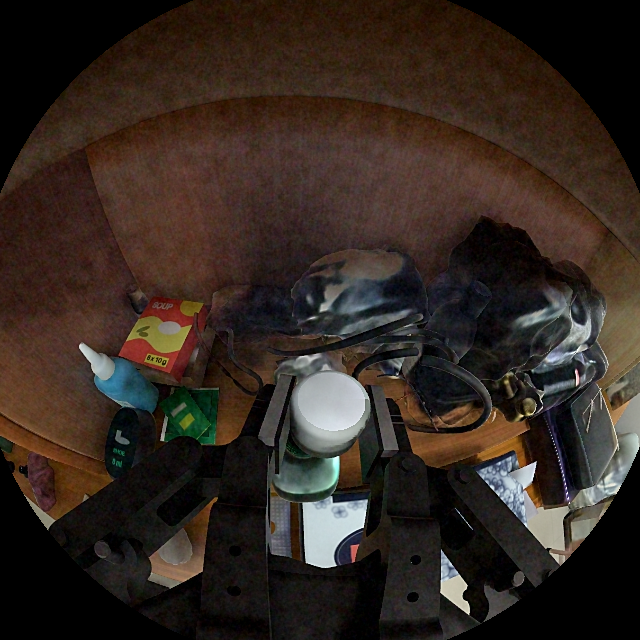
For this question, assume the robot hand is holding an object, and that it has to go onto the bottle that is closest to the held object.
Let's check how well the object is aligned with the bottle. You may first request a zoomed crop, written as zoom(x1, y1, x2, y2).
zoom(230, 360, 390, 520)
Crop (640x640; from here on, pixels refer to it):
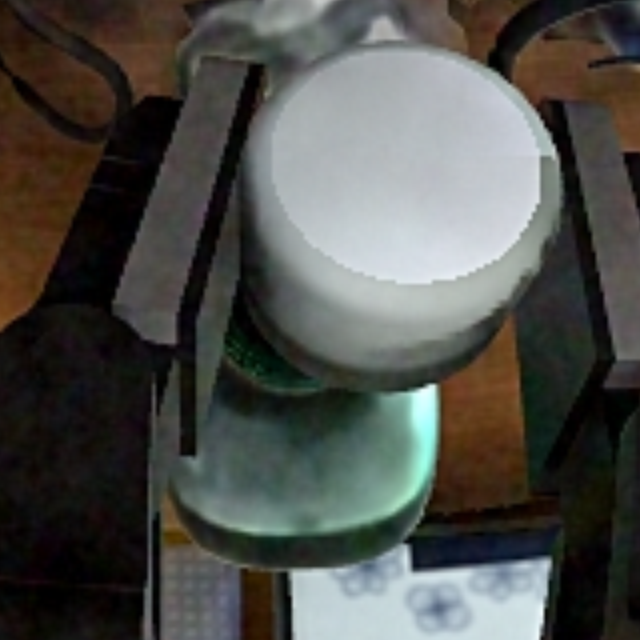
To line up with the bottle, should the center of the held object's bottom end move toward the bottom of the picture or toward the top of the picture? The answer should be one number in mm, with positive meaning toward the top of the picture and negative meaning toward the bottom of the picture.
-0.3
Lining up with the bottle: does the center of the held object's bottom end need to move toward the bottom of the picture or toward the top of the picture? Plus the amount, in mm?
Down, 0.3 mm
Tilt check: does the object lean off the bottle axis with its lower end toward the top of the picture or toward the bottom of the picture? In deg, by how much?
Down, 10 degrees
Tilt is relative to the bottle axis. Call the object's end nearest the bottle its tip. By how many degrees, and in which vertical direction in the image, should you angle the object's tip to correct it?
10° up
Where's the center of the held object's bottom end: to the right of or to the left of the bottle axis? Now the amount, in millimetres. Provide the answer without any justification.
Right, 9.0 mm
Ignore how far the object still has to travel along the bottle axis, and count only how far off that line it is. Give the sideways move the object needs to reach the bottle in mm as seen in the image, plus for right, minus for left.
-9.0 mm
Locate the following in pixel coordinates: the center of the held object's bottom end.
(377, 264)
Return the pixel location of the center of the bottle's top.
(296, 281)
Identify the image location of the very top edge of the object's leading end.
(374, 148)
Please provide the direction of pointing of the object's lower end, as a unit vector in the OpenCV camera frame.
[-0.10, 0.76, 0.64]
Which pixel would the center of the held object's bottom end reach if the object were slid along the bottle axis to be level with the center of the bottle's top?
(371, 280)
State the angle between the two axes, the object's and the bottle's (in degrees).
11 degrees
